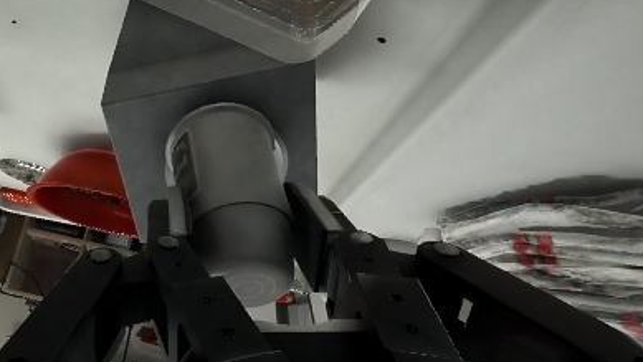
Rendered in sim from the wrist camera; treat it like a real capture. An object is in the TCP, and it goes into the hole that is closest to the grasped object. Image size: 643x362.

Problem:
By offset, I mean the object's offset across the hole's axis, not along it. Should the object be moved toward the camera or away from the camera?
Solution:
away from the camera
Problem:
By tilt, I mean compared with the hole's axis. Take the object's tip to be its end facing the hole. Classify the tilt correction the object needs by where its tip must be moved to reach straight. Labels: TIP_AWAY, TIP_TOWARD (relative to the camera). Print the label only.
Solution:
TIP_AWAY
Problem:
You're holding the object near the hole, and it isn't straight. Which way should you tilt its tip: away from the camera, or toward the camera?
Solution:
away
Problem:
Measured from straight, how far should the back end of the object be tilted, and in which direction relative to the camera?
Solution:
10.4°, toward the camera
